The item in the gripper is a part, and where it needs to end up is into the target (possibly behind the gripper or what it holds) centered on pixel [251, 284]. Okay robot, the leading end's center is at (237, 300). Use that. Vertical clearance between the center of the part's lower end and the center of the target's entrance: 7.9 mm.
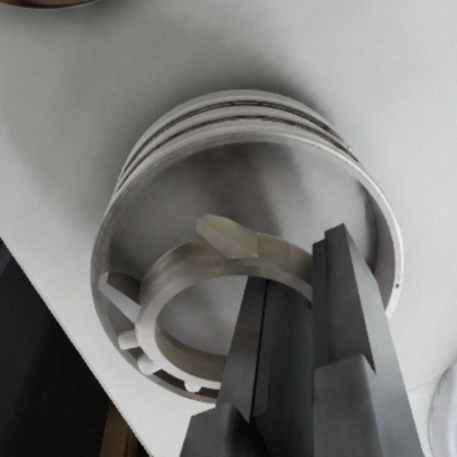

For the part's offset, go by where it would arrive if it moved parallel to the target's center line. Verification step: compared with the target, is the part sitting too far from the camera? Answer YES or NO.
NO
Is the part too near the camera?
Yes
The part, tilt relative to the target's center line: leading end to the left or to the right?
right
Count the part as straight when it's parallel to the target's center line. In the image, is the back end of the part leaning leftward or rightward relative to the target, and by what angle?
Leftward, 4.5°
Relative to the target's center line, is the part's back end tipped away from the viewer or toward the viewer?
away
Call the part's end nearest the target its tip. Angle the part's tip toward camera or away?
away
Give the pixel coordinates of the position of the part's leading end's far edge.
(248, 359)
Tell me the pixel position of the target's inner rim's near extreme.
(232, 141)
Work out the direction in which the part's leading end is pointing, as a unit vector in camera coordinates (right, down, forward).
[-0.06, -0.67, 0.74]
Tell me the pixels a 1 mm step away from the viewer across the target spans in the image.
4.0
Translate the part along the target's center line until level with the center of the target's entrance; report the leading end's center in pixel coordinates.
(235, 281)
